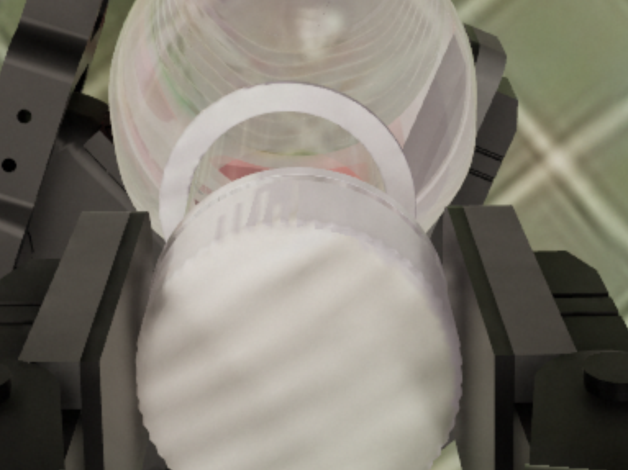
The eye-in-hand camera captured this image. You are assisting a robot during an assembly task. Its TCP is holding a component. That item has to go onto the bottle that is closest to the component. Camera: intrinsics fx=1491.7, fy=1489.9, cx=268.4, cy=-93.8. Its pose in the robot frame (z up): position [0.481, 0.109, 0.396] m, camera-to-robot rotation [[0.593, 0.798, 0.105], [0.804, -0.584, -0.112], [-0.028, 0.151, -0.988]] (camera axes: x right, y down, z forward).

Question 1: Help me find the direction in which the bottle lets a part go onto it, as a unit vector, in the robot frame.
[0.00, 0.00, -1.00]
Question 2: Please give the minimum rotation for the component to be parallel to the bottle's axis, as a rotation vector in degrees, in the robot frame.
[0, 0, 0]
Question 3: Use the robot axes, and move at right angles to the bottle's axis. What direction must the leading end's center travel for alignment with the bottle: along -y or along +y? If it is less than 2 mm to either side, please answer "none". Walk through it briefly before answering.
Move right ≈ -1.7 mm, along [0.62, 0.79, 0.00]
Move to the far side ≈ 2.5 mm, along [0.79, -0.62, 0.00]
y: -1.7 × 0.79 + 2.5 × -0.62 = -2.9 mm
Answer: -y
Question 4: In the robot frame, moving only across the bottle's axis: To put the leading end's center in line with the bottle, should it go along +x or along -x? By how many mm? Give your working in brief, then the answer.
Move right ≈ -1.7 mm, along [0.62, 0.79, 0.00]
Move to the far side ≈ 2.5 mm, along [0.79, -0.62, 0.00]
x: -1.7 × 0.62 + 2.5 × 0.79 = 0.9 mm
Answer: 0.9 mm +x
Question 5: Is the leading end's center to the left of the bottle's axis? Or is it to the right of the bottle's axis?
Right
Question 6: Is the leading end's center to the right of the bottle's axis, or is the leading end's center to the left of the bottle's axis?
Right
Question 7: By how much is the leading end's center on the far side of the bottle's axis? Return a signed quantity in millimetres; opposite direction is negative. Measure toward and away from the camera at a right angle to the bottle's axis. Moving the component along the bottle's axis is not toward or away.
-2.5
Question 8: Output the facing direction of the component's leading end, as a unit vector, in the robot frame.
[0.00, 0.00, -1.00]
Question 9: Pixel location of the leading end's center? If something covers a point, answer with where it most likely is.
x=299, y=310
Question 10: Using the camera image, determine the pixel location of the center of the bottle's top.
x=287, y=207
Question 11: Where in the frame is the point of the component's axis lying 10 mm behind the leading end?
x=298, y=353
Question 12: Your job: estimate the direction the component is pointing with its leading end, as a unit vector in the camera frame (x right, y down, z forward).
[0.02, -0.15, 0.99]
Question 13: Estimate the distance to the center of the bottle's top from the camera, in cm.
19.7 cm
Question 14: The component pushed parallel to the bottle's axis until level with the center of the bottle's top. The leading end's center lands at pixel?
x=301, y=189
